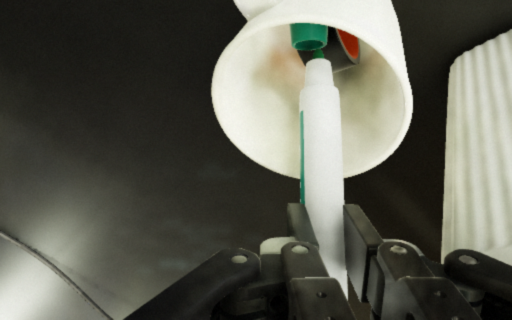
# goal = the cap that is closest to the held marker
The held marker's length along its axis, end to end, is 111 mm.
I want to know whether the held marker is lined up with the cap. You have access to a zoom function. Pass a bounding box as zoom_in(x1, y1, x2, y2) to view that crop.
zoom_in(250, 10, 390, 150)
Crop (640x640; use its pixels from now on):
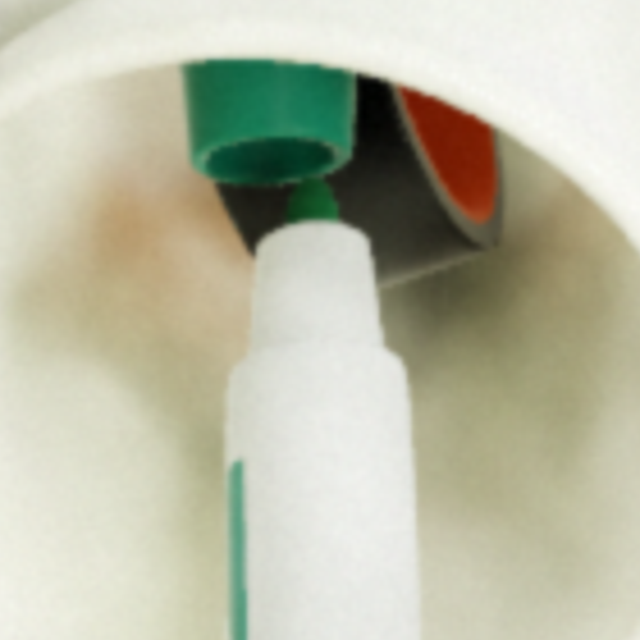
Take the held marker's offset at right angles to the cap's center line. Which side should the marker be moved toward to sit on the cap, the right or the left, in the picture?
left
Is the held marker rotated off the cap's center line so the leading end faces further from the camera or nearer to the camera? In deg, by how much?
12° further
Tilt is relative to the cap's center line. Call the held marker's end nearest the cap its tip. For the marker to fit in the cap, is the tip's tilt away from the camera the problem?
Yes
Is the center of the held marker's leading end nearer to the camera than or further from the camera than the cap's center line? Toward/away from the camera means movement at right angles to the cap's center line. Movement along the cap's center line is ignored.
nearer
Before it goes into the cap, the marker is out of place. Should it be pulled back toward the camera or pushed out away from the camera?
Pushed out
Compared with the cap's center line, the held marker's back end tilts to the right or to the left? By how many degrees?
1° right
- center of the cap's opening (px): (270, 160)
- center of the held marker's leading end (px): (311, 184)
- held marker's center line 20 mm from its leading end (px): (316, 366)
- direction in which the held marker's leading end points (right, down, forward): [0.02, -0.96, 0.27]
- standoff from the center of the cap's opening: 3.6 mm
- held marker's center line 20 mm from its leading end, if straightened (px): (310, 380)
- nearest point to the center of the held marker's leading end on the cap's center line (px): (270, 194)
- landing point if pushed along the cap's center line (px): (311, 149)
